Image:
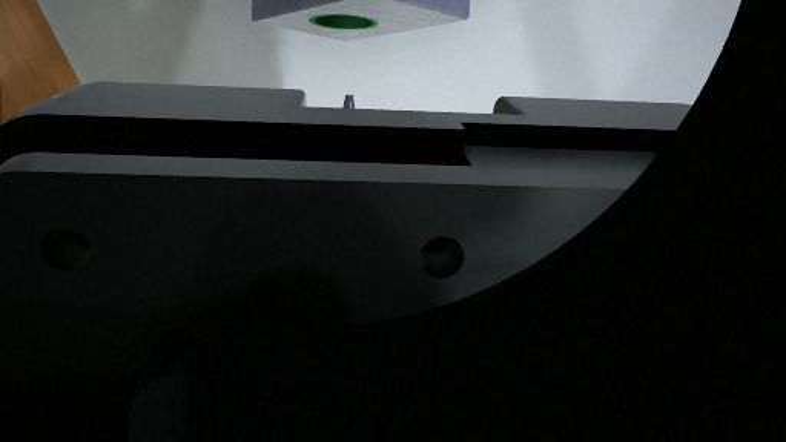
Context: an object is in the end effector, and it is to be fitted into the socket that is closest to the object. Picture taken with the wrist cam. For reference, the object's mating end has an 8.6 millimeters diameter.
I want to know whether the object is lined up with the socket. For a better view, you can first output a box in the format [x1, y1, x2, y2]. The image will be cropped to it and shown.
[260, 10, 420, 170]
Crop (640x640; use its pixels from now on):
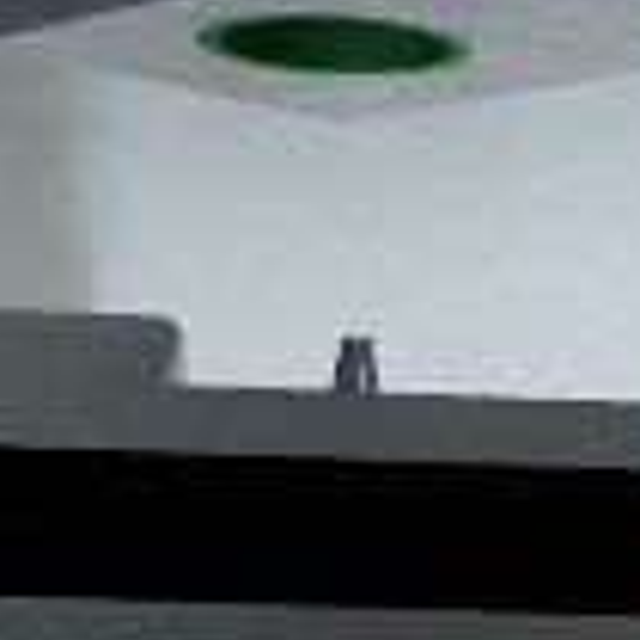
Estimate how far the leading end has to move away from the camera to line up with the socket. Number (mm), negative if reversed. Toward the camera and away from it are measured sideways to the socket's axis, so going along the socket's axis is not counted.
+1.9
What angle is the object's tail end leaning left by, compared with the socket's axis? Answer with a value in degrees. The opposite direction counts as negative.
-1
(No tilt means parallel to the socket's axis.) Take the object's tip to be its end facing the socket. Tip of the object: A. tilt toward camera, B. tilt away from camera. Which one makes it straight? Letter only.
B
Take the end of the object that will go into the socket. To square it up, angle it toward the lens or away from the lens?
Away from the lens
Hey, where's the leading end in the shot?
x=357, y=338
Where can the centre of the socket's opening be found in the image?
x=333, y=46
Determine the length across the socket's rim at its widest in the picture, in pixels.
233 px
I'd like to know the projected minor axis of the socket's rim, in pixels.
51 px
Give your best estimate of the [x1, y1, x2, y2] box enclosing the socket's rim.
[217, 18, 449, 71]
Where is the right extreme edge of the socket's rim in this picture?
x=451, y=52
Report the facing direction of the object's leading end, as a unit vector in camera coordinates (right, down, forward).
[0.03, -1.00, -0.07]
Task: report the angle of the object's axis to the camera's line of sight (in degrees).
86°
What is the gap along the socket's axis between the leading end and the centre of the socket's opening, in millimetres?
13.6 mm
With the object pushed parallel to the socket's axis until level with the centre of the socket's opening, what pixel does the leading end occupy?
x=369, y=38
